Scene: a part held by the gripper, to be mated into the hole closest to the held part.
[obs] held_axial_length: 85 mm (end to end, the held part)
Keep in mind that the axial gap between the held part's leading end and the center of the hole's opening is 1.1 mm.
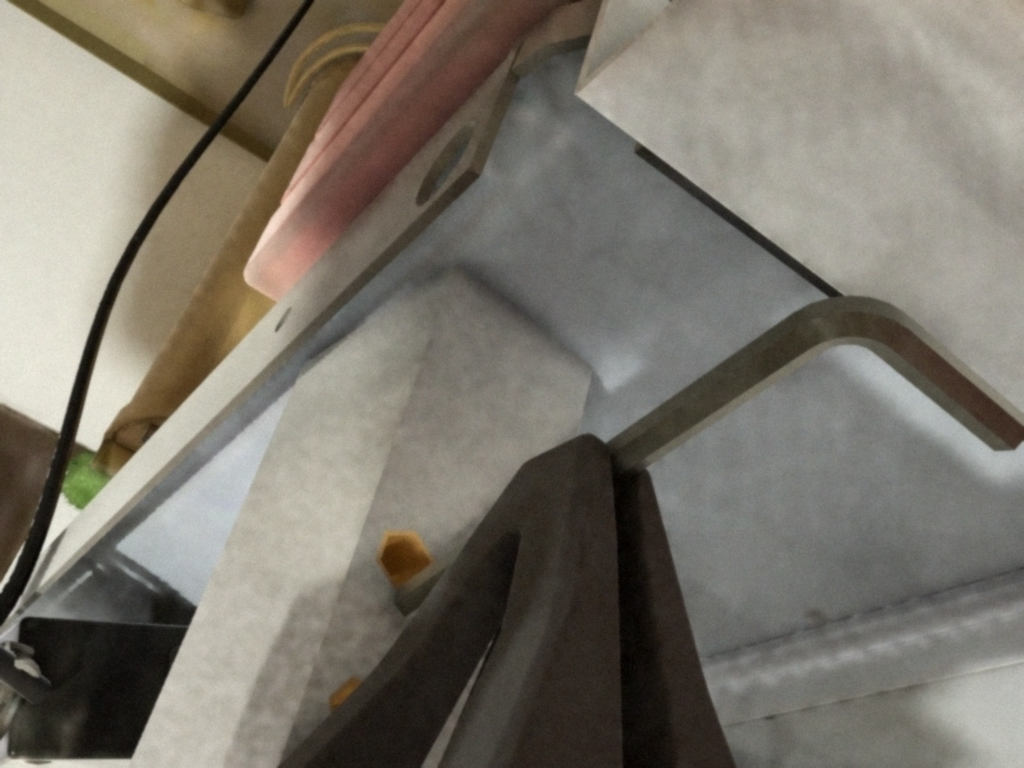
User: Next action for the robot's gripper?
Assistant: Tilt the part's back end 9 degrees toward the bottom of the picture and 6 degrees toward the viewer, pivoting on its leading end. Move the part 5.9 mm toward the top of the picture and 3.2 mm away from the viewer. Then guide it straight in.
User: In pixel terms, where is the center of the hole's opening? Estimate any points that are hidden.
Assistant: (405, 560)
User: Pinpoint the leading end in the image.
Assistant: (407, 602)
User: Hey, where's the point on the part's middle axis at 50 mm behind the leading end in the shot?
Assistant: (645, 447)
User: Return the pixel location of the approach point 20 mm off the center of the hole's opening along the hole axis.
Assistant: (487, 527)
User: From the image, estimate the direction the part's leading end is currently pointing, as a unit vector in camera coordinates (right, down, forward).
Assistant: [-0.64, 0.50, 0.58]
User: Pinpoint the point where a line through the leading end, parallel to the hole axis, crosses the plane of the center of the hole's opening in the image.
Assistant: (403, 603)
